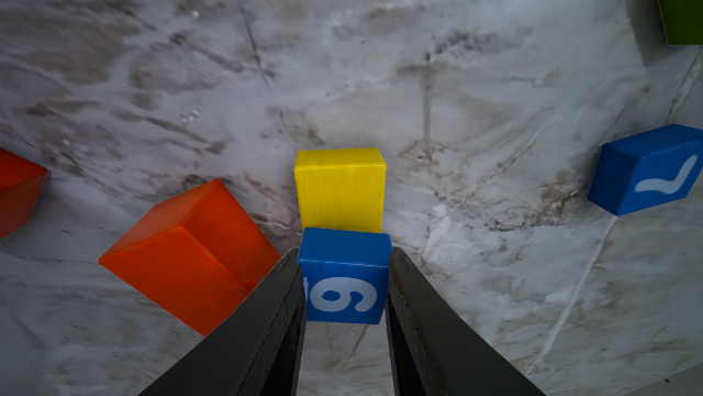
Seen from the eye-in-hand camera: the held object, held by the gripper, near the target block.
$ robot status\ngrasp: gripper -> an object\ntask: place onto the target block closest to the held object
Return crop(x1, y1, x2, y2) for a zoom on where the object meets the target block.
crop(250, 100, 500, 350)
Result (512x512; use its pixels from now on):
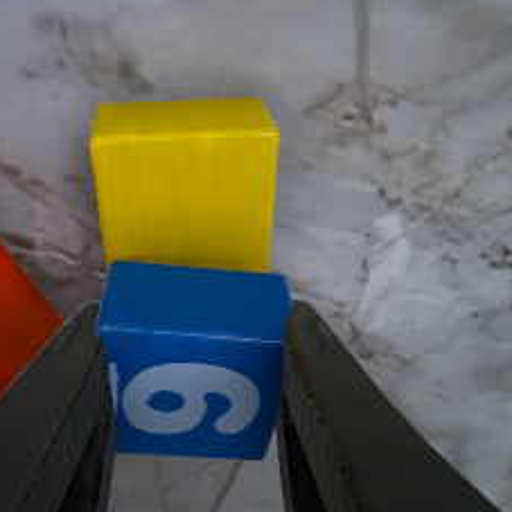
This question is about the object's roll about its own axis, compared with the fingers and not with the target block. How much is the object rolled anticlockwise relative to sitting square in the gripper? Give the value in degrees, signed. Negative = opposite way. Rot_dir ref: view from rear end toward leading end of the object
-7
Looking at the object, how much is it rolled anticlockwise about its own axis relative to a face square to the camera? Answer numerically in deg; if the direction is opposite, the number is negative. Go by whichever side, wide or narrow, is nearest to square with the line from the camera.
-6
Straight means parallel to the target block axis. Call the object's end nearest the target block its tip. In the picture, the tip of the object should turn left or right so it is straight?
left
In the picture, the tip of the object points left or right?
right
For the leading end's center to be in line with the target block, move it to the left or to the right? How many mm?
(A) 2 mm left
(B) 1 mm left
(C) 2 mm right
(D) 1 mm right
C
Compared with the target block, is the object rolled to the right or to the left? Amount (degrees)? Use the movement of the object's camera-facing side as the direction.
8 degrees right
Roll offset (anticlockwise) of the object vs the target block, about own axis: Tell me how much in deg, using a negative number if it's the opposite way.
-8
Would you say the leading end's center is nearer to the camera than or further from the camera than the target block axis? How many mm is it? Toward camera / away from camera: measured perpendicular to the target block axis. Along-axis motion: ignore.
18 mm further
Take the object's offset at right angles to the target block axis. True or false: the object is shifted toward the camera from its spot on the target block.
False
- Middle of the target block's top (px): (188, 215)
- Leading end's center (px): (190, 327)
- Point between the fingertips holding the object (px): (192, 325)
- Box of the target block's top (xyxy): [87, 130, 281, 288]
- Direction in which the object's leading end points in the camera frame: [-0.03, -0.52, 0.85]
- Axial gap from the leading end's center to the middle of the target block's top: 7 mm
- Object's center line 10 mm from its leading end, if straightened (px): (195, 375)
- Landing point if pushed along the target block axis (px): (187, 300)
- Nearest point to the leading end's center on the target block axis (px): (191, 239)
